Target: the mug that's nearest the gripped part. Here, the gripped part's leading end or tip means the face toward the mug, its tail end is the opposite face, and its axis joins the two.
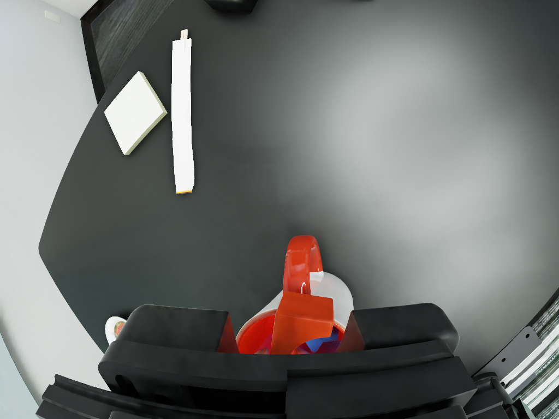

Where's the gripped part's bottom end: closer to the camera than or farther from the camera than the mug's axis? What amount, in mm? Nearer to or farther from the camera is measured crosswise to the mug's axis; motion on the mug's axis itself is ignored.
Closer, 26.6 mm

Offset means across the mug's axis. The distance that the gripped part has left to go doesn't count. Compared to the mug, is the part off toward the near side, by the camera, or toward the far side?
Toward the near side, 26.6 mm.

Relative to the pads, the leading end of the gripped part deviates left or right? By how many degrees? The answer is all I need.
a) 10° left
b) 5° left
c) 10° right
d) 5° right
c

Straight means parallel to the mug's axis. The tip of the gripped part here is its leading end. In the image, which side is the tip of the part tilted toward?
Left

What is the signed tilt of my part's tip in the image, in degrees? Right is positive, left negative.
-5°

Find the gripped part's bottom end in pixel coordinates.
(301, 336)

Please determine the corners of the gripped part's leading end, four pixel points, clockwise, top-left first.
(284, 290), (333, 297), (316, 375), (273, 367)

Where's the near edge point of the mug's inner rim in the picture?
(314, 316)

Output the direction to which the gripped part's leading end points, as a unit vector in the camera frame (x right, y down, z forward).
[0.17, -0.11, 0.98]

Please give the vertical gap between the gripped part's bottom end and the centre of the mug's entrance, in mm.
2.0 mm

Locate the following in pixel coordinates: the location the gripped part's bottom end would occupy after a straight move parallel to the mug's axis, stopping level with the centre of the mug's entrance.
(302, 334)
